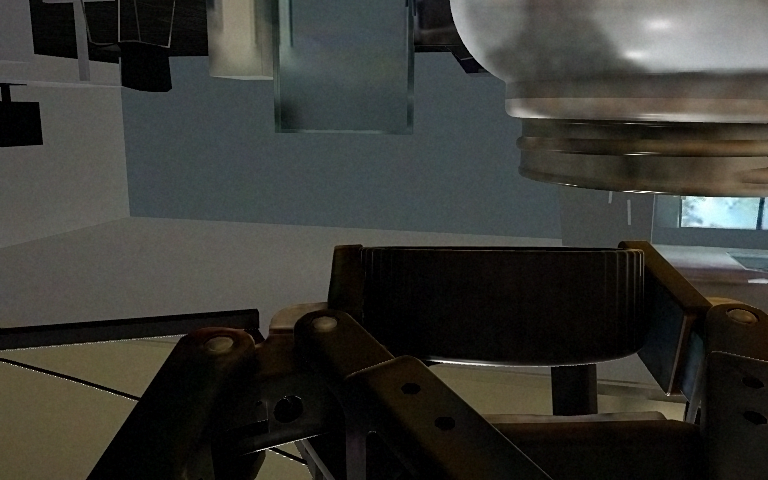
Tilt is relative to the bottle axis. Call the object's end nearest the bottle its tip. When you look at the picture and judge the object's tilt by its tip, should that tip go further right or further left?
The tip should go further right.
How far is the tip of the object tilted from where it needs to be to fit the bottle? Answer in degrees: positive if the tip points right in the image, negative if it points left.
-4°
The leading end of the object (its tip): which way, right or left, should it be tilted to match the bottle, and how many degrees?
Right, 4°
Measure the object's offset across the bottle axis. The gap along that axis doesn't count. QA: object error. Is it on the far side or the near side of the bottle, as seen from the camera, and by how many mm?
Far side, 8 mm
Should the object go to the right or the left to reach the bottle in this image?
The right
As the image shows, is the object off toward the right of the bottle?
No
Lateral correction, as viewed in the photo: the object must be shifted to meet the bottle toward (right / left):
Right
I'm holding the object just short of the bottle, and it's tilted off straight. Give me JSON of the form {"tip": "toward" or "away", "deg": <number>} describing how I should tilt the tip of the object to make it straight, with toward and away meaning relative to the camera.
{"tip": "toward", "deg": 10}
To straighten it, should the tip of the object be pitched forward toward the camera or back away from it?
The tip should be pitched forward toward the camera.
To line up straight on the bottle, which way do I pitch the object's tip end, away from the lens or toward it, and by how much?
Toward the lens, 10°
